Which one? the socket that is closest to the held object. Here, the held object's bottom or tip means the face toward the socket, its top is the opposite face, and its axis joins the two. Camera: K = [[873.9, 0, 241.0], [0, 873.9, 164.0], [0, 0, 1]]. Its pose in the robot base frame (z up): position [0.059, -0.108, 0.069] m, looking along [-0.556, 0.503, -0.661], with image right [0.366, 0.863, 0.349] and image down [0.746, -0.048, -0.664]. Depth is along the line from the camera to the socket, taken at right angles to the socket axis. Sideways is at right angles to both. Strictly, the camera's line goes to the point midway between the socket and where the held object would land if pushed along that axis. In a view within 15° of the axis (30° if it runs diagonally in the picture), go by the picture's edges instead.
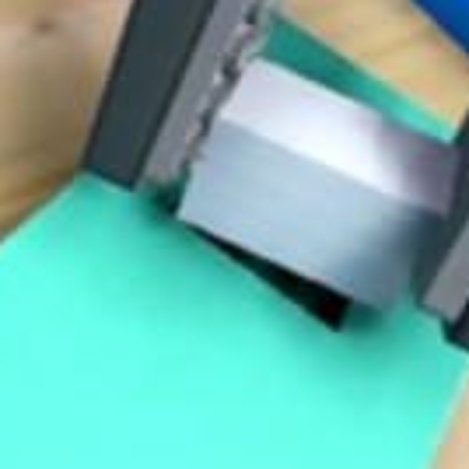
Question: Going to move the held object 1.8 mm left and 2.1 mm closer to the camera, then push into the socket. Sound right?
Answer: Not yet. That move goes the wrong way. Swing the held object's top 3 degrees right, pivoting on its bottom. Roll it 12 degrees clockwise, as seen from its top. Move the held object 1.8 mm left and 2.1 mm farther from the camera. Then guide it straight in.

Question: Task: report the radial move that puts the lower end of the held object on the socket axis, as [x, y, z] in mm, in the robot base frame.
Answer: [-2.7, 0.4, 0.0]

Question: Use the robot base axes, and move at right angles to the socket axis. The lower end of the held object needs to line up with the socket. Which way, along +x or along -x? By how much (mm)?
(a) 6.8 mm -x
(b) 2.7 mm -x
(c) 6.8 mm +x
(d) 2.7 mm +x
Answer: b

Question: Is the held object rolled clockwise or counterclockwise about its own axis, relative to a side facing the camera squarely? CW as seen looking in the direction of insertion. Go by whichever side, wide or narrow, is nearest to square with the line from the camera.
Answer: counterclockwise

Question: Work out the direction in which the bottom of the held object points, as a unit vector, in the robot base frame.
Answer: [0.07, 0.01, -1.00]

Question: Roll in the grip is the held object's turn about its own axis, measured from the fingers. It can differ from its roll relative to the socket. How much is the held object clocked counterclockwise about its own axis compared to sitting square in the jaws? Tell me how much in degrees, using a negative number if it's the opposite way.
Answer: 1
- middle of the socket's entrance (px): [269, 233]
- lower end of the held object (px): [294, 228]
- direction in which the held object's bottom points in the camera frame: [-0.31, 0.71, 0.63]
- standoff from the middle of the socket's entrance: 4.2 mm
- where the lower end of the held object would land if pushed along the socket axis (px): [277, 256]
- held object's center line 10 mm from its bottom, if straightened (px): [342, 154]
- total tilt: 4 degrees
